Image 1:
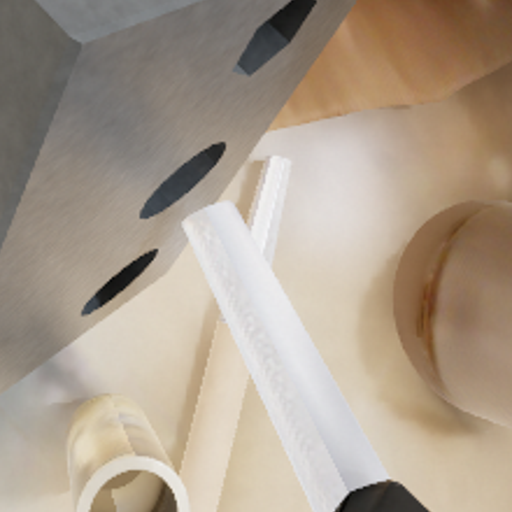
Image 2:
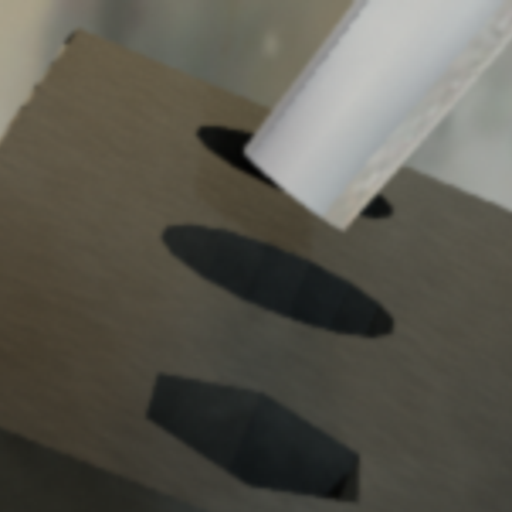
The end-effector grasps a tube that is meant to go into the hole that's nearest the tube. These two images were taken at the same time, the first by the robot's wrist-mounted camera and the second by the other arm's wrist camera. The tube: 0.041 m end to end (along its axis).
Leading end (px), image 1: x=207, y=212
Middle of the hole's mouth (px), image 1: x=184, y=180
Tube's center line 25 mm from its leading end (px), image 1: x=326, y=443
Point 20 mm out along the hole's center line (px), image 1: x=320, y=326
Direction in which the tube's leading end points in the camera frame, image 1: [-0.43, -0.79, 0.44]
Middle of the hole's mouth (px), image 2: x=279, y=279
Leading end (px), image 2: x=292, y=192
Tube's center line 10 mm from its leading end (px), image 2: x=426, y=26
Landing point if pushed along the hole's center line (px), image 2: x=262, y=261
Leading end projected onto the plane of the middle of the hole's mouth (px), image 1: x=183, y=187
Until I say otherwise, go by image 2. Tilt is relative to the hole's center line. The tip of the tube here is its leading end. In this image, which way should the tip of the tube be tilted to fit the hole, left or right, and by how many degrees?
Right, 16 degrees
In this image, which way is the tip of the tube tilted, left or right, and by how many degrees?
Left, 16 degrees
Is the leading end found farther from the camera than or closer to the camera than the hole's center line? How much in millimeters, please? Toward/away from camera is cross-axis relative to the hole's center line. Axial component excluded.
Farther, 2 mm
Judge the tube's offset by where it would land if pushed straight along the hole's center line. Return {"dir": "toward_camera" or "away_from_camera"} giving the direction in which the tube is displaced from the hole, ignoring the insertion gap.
{"dir": "away_from_camera"}
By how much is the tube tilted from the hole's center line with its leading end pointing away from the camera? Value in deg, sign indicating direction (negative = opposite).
-5
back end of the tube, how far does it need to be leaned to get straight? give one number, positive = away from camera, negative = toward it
-5°
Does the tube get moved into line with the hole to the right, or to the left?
right
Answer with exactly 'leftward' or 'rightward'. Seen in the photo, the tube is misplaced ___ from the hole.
leftward
